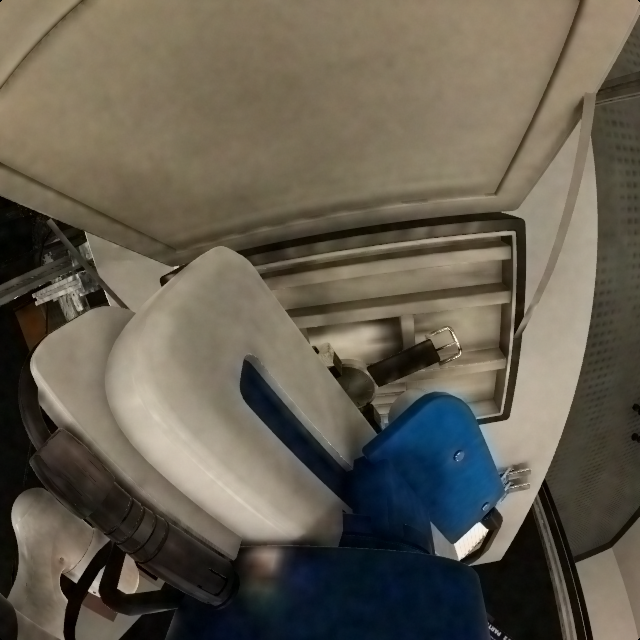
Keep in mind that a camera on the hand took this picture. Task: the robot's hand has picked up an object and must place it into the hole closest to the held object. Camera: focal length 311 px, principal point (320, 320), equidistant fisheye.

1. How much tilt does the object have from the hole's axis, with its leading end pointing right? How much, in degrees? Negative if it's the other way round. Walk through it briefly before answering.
Leading end at (349, 381)
10 mm back along its center line: (347, 391)
If it were straight, that would be at (347, 391)
The difference has a component of 0.7 px left
At about 1.73 px/mm, that's 0.7 / 1.73 = 0.4 mm
Its tail end leans asin(0.4 / 10) = 2° that way, so its leading end points right
=> 2
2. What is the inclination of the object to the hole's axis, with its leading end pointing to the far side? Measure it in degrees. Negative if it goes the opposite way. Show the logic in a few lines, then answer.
If it were straight, the object would be seen about 36° from end-on
It's seen about 37° from end-on
Its tail end leans 37 - 36 = 1° to the far side, so its leading end points to the near side
=> -1
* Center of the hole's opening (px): (353, 351)
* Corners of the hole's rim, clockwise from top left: (298, 328), (400, 316), (405, 372), (312, 381)
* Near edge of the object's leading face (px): (351, 357)
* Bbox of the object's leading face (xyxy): [321, 357, 377, 402]
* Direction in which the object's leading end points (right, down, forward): [0.19, -0.43, 0.88]
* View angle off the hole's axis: 31°
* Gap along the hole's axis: 31.3 mm
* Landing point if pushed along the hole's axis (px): (352, 354)
